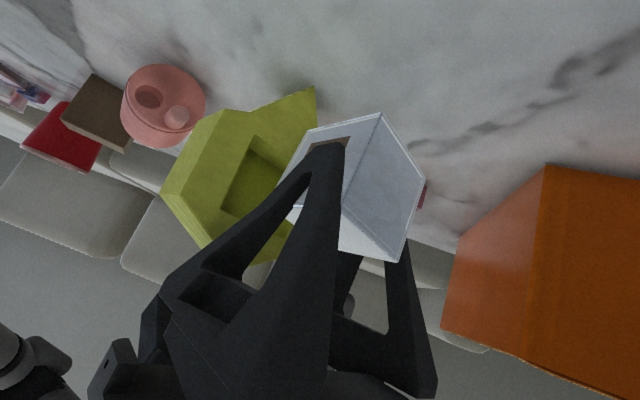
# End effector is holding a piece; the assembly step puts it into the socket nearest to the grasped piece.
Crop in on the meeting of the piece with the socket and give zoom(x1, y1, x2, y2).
zoom(160, 60, 410, 310)
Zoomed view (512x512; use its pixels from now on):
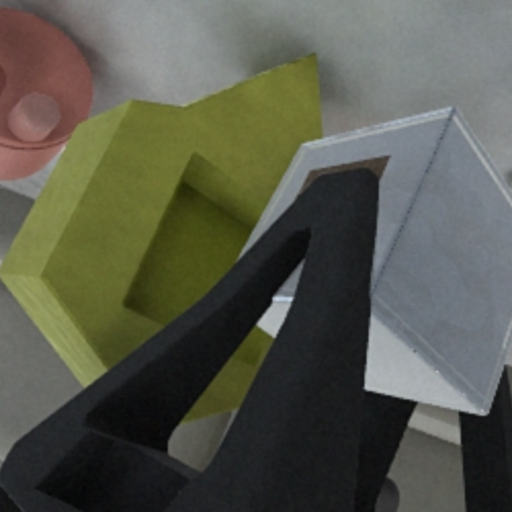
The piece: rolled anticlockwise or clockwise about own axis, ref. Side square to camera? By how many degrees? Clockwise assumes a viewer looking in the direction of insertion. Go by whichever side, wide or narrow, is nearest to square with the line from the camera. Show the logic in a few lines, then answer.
Across its leading end, its midline runs from (282, 344) to (353, 199)
Square to the camera, that would run from (319, 354) to (320, 180)
So it's rolled about 33° clockwise
=> 33° clockwise
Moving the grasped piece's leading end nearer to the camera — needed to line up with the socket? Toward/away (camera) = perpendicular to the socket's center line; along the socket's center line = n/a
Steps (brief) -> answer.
Leading end at (319, 268), socket at (226, 264)
Gap along the axis ≈ 30.5 mm
Pushed straight in, it lands at (247, 265)
Its miss has a component of 21.3 px further from the camera
Scale that way ≈ 2.96 px/mm
Offset = 21.3 / 2.96 = 7.2 mm
=> yes
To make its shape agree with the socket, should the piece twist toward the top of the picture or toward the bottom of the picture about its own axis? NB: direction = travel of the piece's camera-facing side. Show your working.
Across its leading end, its midline runs from (282, 344) to (353, 199)
Matched to the socket, that would run from (289, 349) to (347, 193)
So it's rolled about 7° toward the top of the picture
=> down
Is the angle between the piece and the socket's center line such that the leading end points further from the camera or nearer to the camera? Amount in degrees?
1° further
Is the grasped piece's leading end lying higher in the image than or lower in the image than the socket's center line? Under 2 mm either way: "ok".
ok
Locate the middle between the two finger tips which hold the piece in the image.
(414, 234)
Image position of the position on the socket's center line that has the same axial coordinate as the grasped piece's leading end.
(297, 266)
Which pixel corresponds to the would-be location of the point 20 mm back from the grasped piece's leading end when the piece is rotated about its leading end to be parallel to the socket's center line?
(381, 269)
